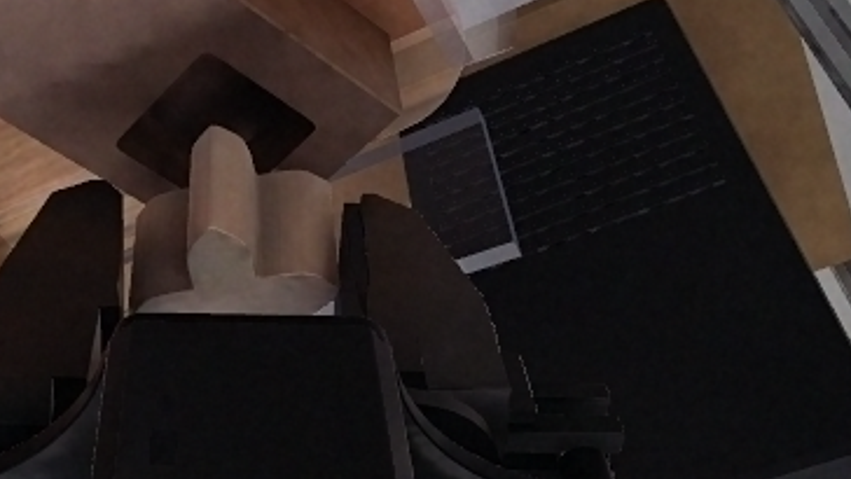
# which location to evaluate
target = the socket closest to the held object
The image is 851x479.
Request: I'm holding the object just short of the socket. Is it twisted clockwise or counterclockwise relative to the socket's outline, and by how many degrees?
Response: Counterclockwise, 7 degrees.

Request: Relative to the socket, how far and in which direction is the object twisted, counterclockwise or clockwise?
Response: It's twisted 7° counterclockwise.

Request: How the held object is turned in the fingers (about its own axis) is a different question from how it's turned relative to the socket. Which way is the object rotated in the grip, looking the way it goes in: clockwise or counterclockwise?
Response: clockwise

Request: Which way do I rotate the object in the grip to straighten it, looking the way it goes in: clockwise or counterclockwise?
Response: counterclockwise

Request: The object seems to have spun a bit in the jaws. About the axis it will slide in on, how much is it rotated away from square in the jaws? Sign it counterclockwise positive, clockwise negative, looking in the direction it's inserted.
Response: -31°

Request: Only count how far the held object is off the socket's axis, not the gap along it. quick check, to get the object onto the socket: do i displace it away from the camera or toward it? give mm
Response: toward the camera, 6 mm

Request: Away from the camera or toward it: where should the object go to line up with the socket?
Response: Toward it

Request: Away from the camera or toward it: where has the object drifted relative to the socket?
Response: Away from it

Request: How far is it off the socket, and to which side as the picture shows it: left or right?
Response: 3 mm to the right

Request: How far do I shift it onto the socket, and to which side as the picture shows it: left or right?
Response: 3 mm to the left

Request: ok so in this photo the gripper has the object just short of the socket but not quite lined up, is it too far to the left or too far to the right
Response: too far to the right
